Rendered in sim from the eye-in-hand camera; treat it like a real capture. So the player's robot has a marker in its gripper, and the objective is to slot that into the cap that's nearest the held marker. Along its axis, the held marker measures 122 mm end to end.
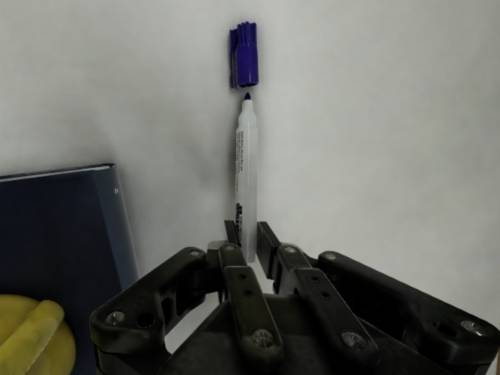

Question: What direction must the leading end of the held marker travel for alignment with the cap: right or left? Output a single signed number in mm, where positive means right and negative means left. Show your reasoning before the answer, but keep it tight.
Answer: Leading end at (247, 92), cap at (247, 85)
Gap along the axis ≈ 5.0 mm
Pushed straight in, it lands at (247, 85)
Its miss has a component of 0.4 px left
Scale that way ≈ 1.4 px/mm
Offset = 0.4 / 1.4 = 0.3 mm
Final answer: 0.3
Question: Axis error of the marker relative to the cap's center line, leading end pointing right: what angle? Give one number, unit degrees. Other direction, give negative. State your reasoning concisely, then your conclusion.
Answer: Leading end at (247, 92)
50 mm back along its center line: (246, 158)
If it were straight, that would be at (250, 160)
The difference has a component of 3.2 px left
At about 1.36 px/mm, that's 3.2 / 1.36 = 2.4 mm
Its rear end leans asin(2.4 / 50) = 3° that way, so its leading end points right
Final answer: 3
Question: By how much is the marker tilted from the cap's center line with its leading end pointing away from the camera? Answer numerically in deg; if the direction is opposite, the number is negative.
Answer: 22
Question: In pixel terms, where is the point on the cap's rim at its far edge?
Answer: (247, 86)
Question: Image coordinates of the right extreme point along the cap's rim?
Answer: (257, 83)
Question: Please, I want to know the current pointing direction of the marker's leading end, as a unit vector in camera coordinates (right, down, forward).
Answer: [0.04, -0.99, 0.12]
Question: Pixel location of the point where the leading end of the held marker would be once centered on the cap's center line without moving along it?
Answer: (248, 92)
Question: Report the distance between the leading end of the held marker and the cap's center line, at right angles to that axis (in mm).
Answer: 0.4
